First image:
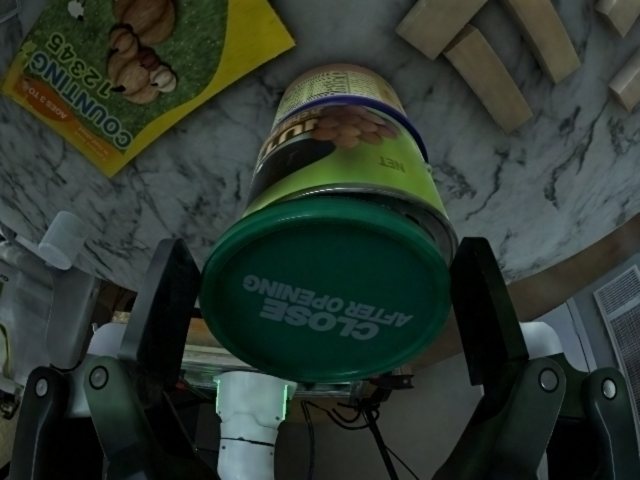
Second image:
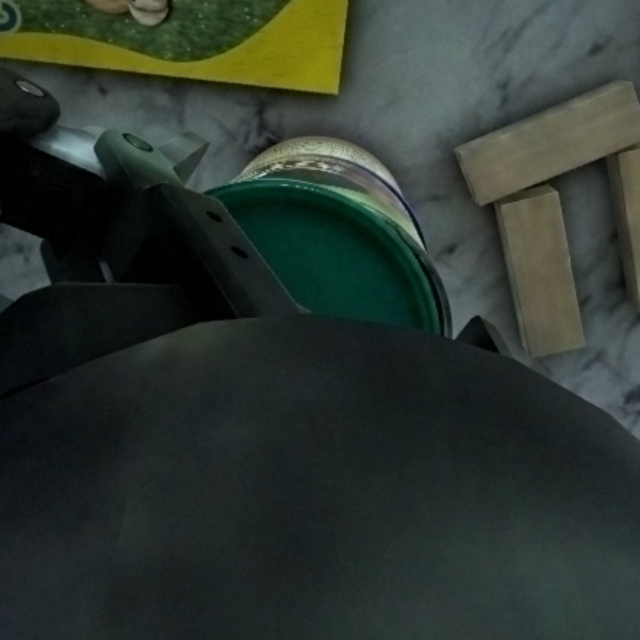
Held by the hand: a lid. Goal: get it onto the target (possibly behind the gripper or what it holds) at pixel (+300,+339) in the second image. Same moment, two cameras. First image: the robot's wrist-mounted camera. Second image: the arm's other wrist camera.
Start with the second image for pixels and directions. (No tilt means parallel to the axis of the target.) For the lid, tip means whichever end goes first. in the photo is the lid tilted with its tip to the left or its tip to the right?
left
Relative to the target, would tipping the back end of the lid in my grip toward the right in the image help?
No
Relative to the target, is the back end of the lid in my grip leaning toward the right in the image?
Yes
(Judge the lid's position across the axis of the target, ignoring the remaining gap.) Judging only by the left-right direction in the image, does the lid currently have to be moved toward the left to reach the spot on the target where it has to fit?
No
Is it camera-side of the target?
Yes.
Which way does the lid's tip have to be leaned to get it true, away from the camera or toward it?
Toward
